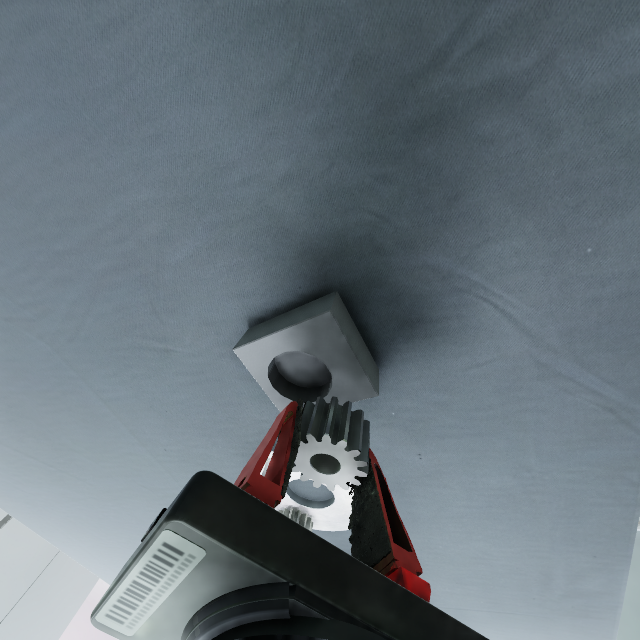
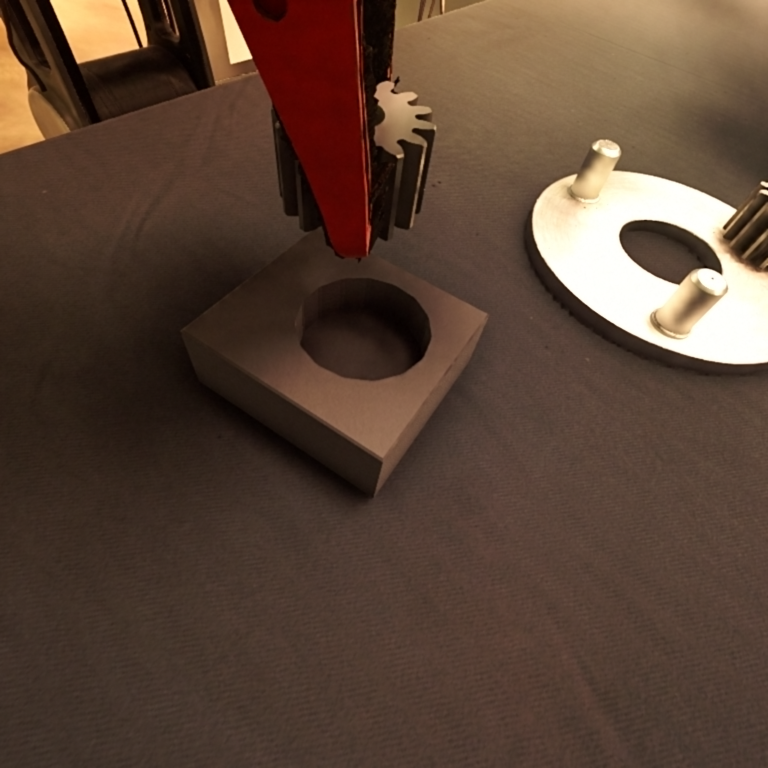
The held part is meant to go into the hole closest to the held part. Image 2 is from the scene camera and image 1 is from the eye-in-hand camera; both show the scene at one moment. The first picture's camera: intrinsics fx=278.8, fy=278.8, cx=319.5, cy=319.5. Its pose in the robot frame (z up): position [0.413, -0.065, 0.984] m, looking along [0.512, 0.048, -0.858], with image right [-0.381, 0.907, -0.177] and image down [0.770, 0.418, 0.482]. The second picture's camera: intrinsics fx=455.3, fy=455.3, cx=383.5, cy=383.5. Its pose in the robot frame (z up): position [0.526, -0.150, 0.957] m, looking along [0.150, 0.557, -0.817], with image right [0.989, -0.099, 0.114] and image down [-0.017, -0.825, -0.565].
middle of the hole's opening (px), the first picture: (299, 378)
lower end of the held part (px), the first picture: (332, 424)
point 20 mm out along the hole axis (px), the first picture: (291, 400)
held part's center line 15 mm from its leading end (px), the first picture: (328, 446)
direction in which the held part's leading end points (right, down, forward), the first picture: [0.19, -0.46, 0.87]
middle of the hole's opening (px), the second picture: (364, 324)
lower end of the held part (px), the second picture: (351, 199)
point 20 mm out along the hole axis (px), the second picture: (370, 277)
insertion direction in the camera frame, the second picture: [-0.11, 0.57, 0.82]
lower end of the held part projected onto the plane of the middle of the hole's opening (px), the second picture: (347, 268)
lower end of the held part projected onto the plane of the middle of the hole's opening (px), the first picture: (338, 390)
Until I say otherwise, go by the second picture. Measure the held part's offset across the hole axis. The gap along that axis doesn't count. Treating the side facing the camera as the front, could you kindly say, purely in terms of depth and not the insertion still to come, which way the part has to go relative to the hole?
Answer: Toward the front
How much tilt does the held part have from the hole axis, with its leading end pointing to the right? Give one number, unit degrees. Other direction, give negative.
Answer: 1.0
